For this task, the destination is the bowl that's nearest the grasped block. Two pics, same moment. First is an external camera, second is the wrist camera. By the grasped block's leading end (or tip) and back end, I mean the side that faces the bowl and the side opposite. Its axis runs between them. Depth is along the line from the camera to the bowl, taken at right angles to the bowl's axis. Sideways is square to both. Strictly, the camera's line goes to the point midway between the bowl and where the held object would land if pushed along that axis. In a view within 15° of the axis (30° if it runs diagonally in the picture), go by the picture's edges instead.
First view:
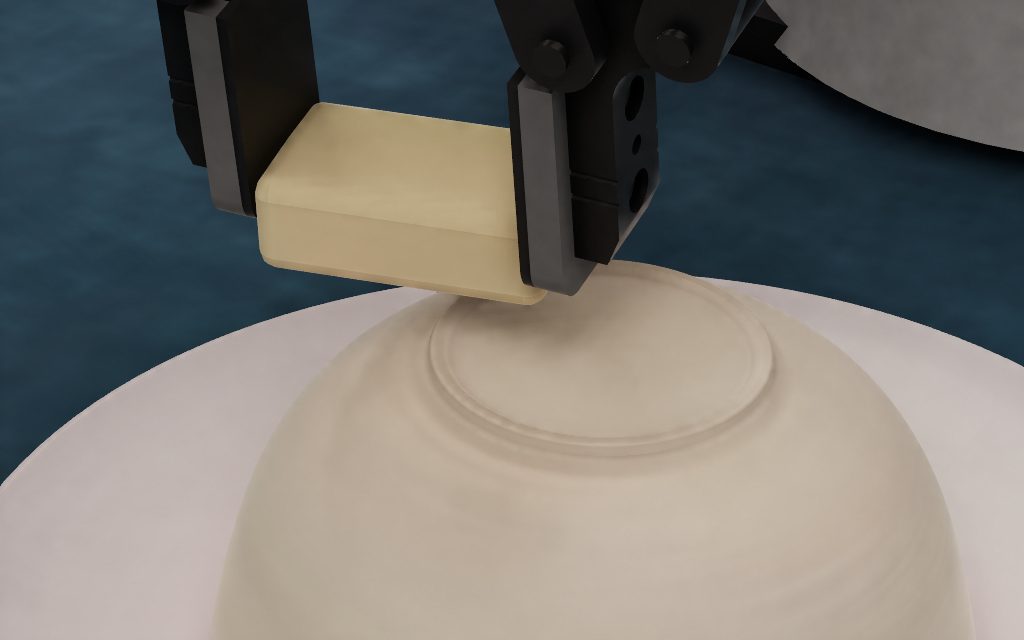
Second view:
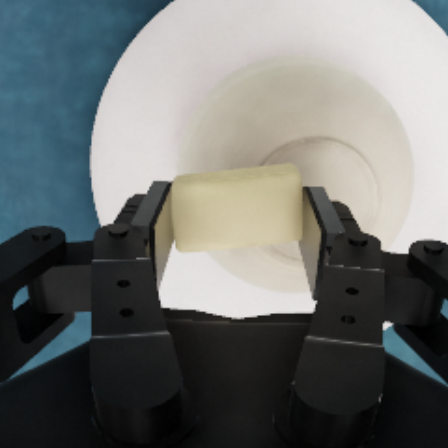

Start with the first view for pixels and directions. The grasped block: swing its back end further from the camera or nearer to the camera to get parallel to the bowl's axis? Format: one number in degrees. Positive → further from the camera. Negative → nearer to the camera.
3.7
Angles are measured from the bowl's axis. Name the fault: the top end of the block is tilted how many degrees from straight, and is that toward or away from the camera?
3.7 degrees toward the camera
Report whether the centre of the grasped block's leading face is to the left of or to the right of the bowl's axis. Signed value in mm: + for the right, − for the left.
-25.2
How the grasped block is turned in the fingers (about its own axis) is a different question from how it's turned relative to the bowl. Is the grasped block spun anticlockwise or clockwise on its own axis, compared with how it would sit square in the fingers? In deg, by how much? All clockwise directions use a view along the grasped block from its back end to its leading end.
8.5° anticlockwise
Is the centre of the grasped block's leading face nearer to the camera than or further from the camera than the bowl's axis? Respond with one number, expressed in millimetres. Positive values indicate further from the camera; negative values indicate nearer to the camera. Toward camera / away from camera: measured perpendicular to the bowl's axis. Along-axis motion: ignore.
14.6
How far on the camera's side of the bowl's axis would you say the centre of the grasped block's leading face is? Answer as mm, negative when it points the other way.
-14.6
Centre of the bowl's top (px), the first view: (599, 353)
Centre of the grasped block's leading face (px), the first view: (425, 245)
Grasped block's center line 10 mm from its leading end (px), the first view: (422, 188)
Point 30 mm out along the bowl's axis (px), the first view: (604, 171)
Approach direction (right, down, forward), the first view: [-0.01, 0.84, 0.54]
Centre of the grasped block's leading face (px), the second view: (236, 200)
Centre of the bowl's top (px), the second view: (314, 203)
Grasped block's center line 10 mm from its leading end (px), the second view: (236, 210)
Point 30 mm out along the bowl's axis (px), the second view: (331, 227)
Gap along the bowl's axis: 8.6 mm
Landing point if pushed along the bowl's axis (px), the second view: (236, 194)
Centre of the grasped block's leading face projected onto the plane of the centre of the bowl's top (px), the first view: (425, 296)
